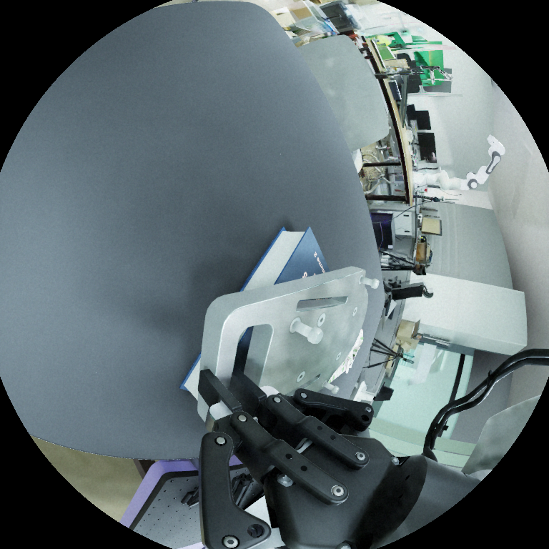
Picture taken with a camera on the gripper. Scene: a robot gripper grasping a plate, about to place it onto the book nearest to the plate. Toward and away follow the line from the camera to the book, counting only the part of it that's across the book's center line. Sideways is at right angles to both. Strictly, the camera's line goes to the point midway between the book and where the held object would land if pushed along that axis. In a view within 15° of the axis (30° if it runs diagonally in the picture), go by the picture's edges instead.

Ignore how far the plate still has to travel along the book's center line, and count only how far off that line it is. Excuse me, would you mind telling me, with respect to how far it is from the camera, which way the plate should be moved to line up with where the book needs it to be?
Farther from the camera
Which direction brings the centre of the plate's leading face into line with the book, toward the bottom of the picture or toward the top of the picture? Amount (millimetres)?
Down, 11 mm
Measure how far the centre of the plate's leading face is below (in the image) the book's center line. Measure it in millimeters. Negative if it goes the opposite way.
-11
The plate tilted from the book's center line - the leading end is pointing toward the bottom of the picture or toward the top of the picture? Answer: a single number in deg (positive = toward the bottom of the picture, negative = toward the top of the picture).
-7
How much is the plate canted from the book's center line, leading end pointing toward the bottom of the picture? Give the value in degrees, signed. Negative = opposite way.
-7
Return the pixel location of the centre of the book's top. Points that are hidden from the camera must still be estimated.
x=295, y=342
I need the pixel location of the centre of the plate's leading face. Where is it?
x=309, y=338
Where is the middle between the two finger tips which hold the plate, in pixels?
x=215, y=377
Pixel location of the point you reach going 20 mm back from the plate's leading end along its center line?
x=323, y=345
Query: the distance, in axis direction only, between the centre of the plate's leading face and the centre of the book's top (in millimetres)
25 mm
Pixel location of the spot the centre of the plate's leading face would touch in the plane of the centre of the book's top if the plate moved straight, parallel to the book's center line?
x=293, y=332
